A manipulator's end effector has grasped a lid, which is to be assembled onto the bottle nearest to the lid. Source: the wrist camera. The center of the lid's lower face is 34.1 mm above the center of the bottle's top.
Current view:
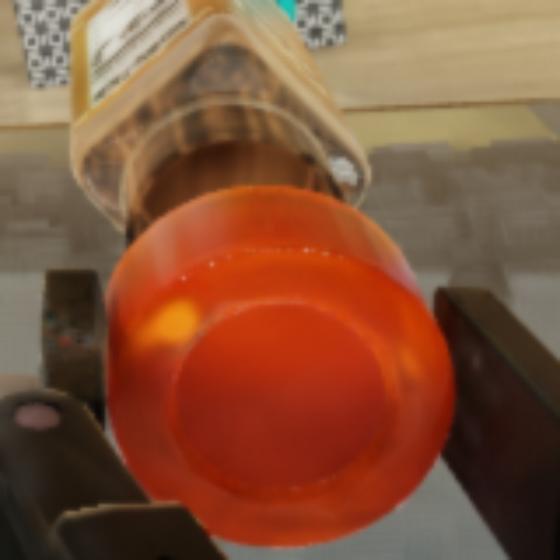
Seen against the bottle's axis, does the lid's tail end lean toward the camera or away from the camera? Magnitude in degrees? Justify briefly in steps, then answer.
If it were straight, the lid would be seen about 34° from end-on
It's seen about 34° from end-on
Its tail end leans 34 - 34 = 0°
=> 0°

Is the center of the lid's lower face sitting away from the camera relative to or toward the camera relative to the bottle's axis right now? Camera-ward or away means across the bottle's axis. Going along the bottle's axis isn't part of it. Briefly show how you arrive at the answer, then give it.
Leading end at (260, 332), bottle at (237, 236)
Gap along the axis ≈ 34.1 mm
Pushed straight on, it lands at (228, 212)
Its miss has a component of 25.2 px toward the camera
Scale that way ≈ 5.5 px/mm
Offset = 25.2 / 5.5 = 4.6 mm
=> Toward

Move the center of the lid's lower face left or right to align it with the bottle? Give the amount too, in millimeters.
Right, 0.4 mm

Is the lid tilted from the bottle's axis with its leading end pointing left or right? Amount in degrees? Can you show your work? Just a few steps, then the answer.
Leading end at (260, 332)
10 mm back along its center line: (274, 377)
If it were straight, that would be at (272, 378)
The difference has a component of 1.3 px right
At about 7.81 px/mm, that's 1.3 / 7.81 = 0.2 mm
Its tail end leans asin(0.2 / 10) = 1° that way, so its leading end points left
=> Left, 1°

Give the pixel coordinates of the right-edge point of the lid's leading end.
(421, 294)

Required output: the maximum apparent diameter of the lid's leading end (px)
324 px

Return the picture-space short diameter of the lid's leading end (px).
287 px

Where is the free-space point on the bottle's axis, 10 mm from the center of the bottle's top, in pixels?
(246, 268)

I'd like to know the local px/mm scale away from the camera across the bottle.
5.5
